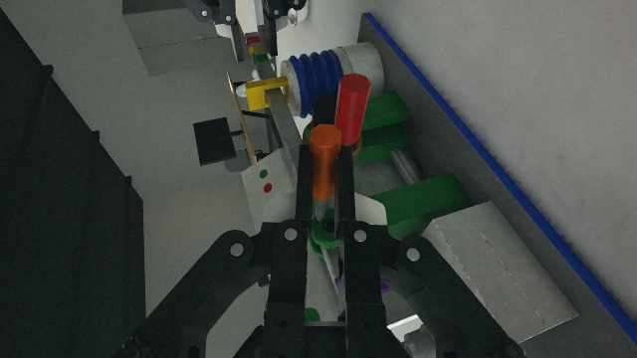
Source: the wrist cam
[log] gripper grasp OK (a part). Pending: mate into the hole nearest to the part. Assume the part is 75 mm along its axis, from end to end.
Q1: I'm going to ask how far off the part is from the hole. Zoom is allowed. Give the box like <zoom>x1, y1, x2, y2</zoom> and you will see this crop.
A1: <zoom>260, 170, 360, 270</zoom>
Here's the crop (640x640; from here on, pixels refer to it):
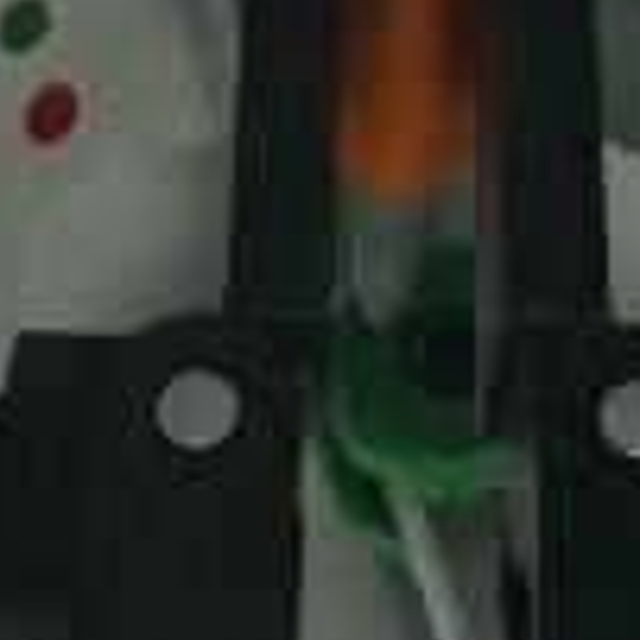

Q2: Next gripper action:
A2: Move the part 7.4 mm right and 2.0 mm toward the camera. Then guide it straight in.
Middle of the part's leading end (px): (380, 311)
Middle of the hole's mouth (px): (451, 352)
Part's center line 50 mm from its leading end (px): (403, 3)
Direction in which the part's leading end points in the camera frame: [-0.03, 0.57, 0.82]
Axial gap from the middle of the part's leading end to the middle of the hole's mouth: 2.1 mm
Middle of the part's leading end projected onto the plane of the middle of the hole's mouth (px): (379, 321)
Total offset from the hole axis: 7.6 mm
